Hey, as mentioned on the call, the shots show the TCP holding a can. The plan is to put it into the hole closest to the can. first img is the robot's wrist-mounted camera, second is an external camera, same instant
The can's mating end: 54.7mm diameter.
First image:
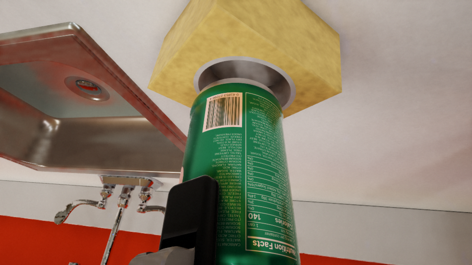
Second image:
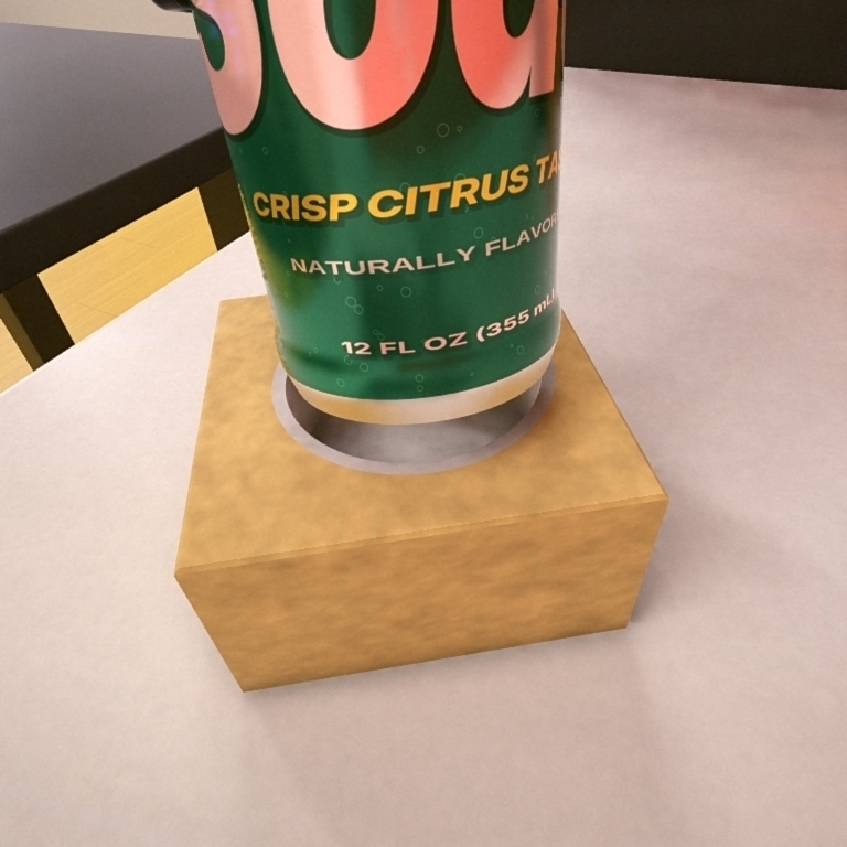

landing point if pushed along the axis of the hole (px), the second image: [424, 390]
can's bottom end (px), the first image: [236, 109]
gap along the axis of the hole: 8.4 mm

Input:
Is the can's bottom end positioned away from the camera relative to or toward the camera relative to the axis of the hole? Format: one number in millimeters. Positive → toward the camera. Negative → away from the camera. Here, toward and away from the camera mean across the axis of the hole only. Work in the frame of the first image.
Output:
-7.0

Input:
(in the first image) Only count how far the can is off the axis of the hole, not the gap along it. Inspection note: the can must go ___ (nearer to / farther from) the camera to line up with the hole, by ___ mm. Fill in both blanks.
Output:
Nearer to, 7.0 mm
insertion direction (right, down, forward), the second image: [0.06, 0.72, 0.69]
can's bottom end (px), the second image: [421, 358]
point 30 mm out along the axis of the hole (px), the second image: [401, 243]
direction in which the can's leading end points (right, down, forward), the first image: [0.03, -0.80, 0.60]

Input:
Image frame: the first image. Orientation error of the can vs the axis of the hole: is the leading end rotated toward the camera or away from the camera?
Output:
away

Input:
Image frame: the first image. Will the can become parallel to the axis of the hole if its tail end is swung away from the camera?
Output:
yes
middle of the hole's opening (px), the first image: [243, 91]

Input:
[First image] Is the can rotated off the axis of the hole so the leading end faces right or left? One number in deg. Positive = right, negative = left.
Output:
-5
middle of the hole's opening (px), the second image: [412, 369]
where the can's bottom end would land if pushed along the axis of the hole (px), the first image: [238, 97]
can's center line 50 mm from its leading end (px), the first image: [234, 183]
